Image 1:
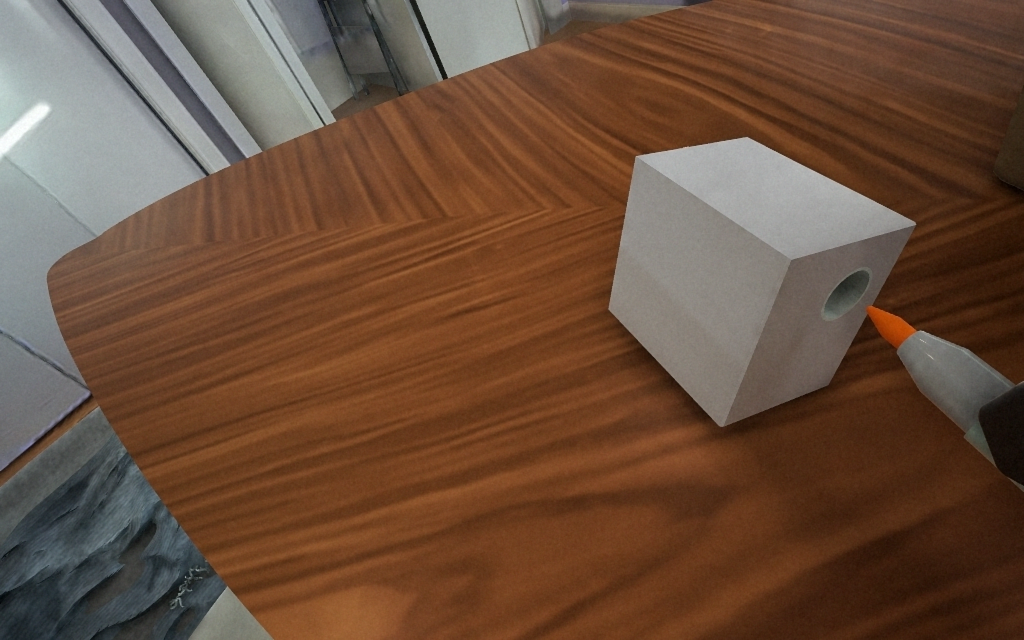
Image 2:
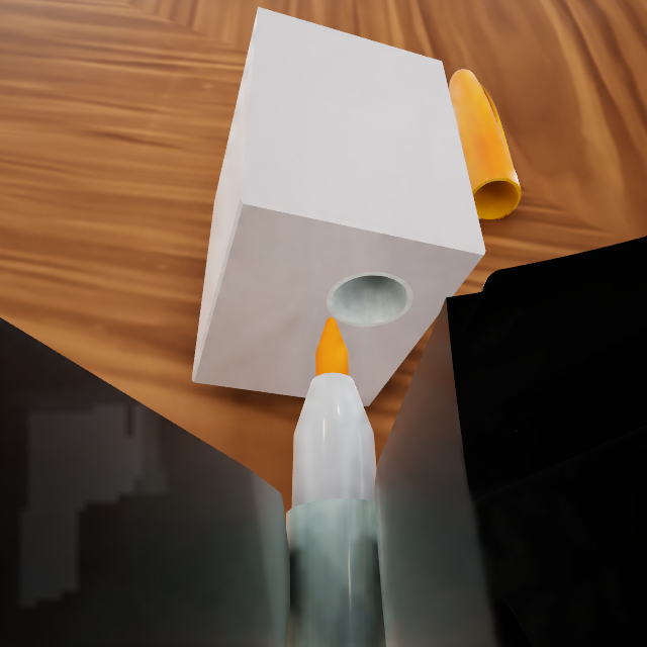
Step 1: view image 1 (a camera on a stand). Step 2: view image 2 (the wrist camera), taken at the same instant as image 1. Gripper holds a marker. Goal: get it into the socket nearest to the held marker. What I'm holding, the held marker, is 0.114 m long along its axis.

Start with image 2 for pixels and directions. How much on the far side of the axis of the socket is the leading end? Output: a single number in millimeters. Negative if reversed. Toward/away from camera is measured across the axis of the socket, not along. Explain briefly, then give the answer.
Image 2: leading end at (331, 316), socket at (369, 300)
Image 1: leading end at (866, 306), socket at (846, 294)
Let g be the gap along the axis, d the offset away from image 2's camera, and s the offset to the right in image 2
s ≈ -5.7 mm
In image 2 it looks 1.7 mm out along the axis: 0.79 g + 0.61 d + 0.02 s = 1.7
In image 1 it looks -0.2 mm across the axis (down is positive): 0.59 d - 0.81 s = -0.2
Solving: g = 8.6 mm, d = -8.2 mm
Answer: -8.2
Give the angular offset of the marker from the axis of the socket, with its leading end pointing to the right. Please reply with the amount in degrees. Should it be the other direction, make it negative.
+1
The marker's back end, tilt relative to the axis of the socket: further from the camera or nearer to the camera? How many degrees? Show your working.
If it were straight, the marker would be seen about 53° from end-on
It's seen about 63° from end-on
Its back end leans 63 - 53 = 10° further from the camera, so its leading end points nearer to the camera
Answer: 10° further
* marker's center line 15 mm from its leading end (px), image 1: (936, 364)
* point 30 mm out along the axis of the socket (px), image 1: (989, 389)
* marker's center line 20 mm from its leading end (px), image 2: (333, 463)
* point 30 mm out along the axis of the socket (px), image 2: (383, 487)
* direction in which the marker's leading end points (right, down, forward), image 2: [-0.01, -0.89, 0.45]
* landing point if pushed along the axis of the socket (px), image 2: (329, 268)
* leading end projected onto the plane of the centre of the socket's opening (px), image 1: (829, 281)
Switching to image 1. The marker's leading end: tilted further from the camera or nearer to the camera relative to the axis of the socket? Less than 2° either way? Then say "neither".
nearer
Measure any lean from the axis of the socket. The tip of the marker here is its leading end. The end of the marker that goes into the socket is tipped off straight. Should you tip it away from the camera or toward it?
away
